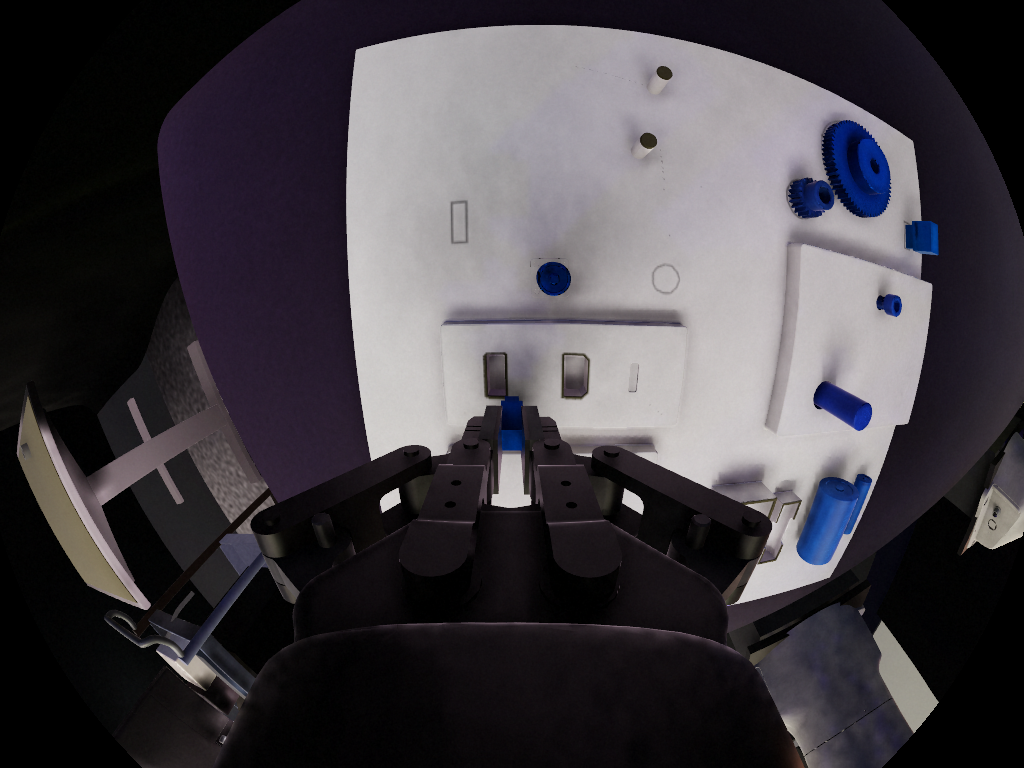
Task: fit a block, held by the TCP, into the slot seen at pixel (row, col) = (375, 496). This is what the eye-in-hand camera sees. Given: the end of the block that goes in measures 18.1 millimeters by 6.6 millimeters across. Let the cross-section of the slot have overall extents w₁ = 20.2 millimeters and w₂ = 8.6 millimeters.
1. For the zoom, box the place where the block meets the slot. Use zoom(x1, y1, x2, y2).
zoom(430, 320, 610, 500)
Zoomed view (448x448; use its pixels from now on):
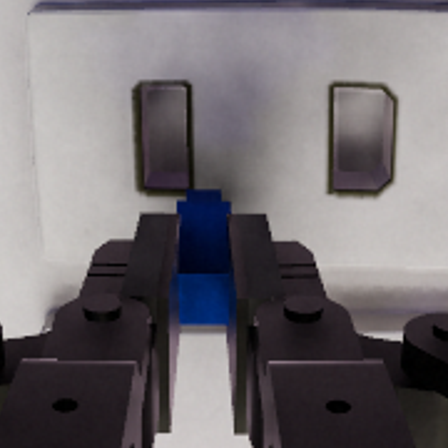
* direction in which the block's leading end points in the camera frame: [-0.01, -0.34, 0.94]
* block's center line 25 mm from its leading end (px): [206, 296]
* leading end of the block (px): [205, 233]
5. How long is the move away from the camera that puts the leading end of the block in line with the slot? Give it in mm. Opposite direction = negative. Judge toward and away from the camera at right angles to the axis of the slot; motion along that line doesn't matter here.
-15
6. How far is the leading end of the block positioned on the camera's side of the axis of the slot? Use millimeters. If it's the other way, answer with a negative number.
-15
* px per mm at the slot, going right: 5.3
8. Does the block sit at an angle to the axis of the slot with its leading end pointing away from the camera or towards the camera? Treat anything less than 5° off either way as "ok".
ok
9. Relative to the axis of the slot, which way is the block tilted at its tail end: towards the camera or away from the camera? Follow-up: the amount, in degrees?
away, 1.5°
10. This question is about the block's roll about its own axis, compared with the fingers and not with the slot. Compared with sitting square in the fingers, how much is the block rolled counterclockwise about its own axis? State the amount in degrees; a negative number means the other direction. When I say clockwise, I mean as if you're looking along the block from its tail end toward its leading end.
2.1
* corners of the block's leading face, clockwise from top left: [186, 189], [220, 188], [223, 274], [189, 276]
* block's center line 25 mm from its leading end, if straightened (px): [196, 290]
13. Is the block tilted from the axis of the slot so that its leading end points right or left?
left
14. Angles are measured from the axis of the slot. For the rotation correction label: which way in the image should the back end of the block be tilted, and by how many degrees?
Left, 4.1°
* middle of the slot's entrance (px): [164, 138]
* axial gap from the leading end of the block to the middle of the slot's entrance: 4 mm
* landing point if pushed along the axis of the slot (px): [206, 225]
